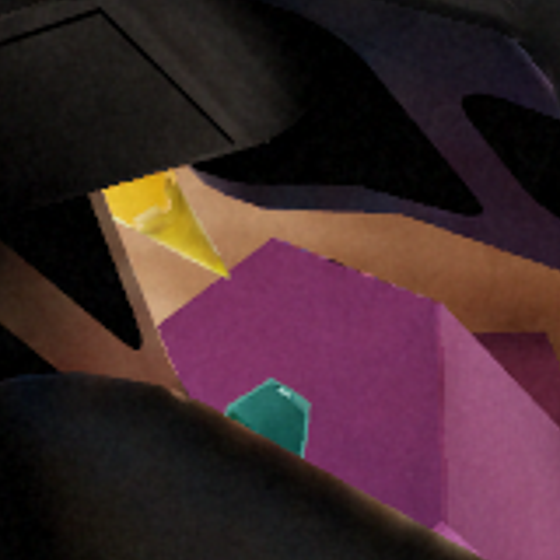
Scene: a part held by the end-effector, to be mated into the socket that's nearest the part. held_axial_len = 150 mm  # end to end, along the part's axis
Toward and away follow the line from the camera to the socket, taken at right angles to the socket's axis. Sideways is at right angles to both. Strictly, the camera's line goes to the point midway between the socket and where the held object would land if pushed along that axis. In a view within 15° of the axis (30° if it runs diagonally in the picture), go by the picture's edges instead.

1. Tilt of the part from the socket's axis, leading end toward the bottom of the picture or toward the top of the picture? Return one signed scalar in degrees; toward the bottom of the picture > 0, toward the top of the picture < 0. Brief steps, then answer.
Leading end at (228, 276)
10 mm back along its center line: (177, 227)
If it were straight, that would be at (178, 230)
The difference has a component of 1.5 px toward the top of the picture
At about 10.16 px/mm, that's 1.5 / 10.16 = 0.1 mm
Its back end leans asin(0.1 / 10) = 1° that way, so its leading end points toward the bottom of the picture
Answer: 1
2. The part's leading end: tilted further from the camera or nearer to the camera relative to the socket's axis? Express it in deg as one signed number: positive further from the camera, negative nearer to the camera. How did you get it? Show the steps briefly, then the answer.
Leading end at (228, 276)
10 mm back along its center line: (177, 227)
If it were straight, that would be at (178, 230)
The difference has a component of 2.7 px further from the camera
At about 7.64 px/mm, that's 2.7 / 7.64 = 0.4 mm
Its back end leans asin(0.4 / 10) = 2° that way, so its leading end points nearer to the camera
Answer: -2
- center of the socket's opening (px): (264, 431)
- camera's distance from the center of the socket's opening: 20.0 cm
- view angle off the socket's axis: 37°
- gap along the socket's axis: 15.8 mm
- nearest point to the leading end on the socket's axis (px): (188, 367)
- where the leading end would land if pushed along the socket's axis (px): (300, 343)
